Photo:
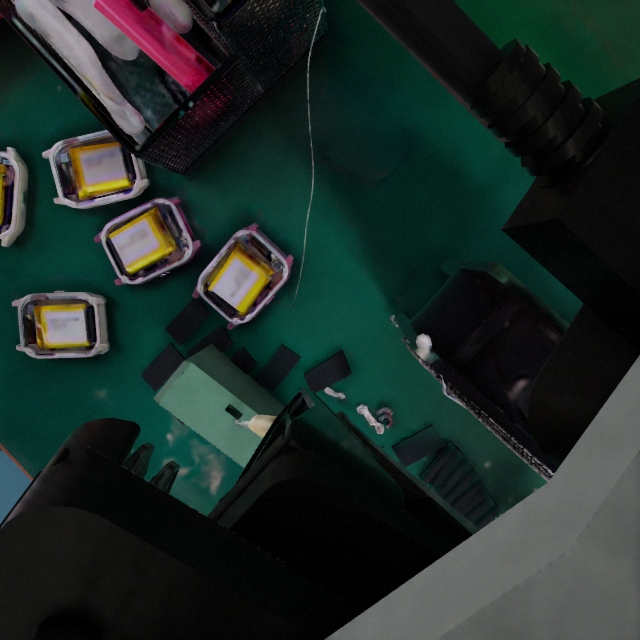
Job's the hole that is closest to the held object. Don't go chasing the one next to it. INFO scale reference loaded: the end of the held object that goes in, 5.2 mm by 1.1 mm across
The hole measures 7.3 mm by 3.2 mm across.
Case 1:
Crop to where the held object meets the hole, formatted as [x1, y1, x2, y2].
[200, 380, 300, 480]
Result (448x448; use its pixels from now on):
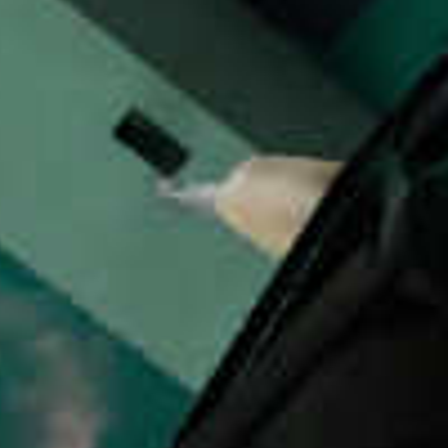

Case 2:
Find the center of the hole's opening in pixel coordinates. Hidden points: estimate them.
[151, 143]

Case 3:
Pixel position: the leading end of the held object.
[168, 192]

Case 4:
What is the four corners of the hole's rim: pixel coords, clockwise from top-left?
[132, 105], [193, 153], [172, 181], [110, 133]

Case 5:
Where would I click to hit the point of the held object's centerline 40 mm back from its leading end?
[285, 215]

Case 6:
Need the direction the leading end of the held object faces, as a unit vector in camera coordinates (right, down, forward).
[-0.36, 0.13, 0.92]

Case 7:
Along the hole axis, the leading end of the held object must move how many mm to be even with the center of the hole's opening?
Unclear when looking along the axis: roughly 0 to 21 mm. A side view would settle it.

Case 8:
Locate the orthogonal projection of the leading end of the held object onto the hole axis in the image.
[154, 145]

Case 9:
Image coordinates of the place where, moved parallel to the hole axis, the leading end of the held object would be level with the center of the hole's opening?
[165, 191]

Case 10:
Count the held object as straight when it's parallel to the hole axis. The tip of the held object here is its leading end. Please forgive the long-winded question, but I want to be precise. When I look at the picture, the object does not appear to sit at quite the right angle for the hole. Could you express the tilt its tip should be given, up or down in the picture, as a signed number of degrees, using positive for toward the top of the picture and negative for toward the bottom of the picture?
+3°

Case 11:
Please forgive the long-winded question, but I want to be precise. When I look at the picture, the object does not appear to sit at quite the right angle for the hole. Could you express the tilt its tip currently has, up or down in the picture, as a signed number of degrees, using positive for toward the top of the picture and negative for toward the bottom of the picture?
-3°

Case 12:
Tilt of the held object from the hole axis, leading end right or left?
left

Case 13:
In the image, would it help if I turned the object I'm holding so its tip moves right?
Yes

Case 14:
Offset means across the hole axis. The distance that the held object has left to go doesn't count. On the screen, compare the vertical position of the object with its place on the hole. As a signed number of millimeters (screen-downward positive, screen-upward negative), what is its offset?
+4.3 mm

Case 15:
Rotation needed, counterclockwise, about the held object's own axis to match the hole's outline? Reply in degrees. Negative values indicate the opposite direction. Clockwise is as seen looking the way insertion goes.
-2
